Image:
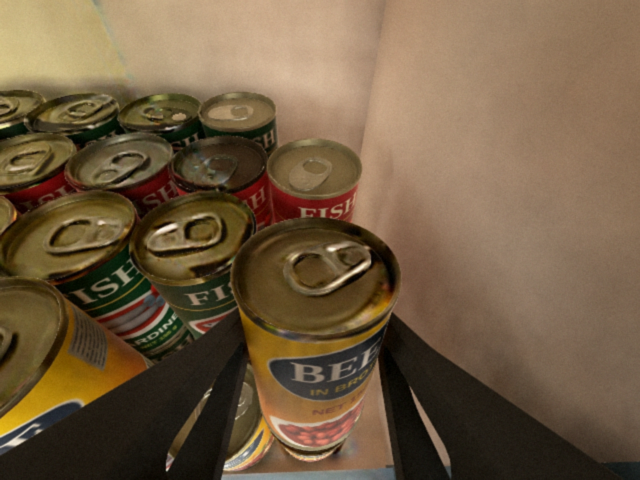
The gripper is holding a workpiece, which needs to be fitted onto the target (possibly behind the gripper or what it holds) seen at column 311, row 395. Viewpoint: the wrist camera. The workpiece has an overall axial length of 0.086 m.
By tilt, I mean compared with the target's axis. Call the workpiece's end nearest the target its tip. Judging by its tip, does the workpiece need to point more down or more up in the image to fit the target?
up
